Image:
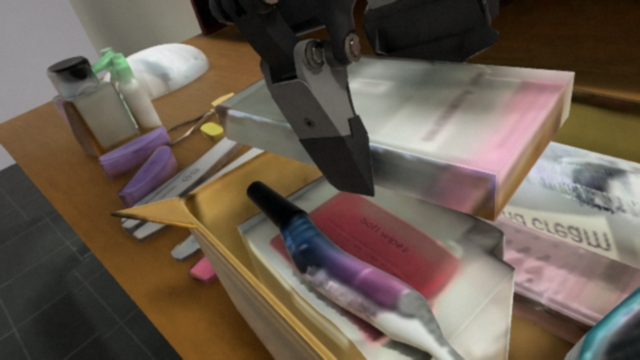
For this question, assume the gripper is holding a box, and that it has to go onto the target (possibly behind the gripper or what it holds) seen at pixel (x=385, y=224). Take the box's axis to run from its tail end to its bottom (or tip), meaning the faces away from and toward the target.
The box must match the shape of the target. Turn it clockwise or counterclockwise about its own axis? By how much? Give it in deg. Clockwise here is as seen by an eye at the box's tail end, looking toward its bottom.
clockwise, 13°
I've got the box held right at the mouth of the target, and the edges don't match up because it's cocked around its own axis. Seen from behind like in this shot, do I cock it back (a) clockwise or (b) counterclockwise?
a
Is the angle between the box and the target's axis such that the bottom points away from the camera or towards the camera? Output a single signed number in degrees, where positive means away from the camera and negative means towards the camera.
0
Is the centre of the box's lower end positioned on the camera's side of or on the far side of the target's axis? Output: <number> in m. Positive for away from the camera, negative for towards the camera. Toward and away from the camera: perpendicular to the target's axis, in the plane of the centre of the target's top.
-0.003
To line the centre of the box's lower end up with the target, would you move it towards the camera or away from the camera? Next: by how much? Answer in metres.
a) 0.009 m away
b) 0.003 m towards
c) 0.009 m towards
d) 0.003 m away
d
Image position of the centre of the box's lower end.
(377, 128)
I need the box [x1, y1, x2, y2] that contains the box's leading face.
[227, 79, 568, 223]
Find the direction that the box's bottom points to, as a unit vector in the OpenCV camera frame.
[0.21, 0.79, 0.58]
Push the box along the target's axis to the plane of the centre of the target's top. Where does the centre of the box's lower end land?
(391, 226)
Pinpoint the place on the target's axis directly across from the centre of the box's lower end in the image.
(370, 127)
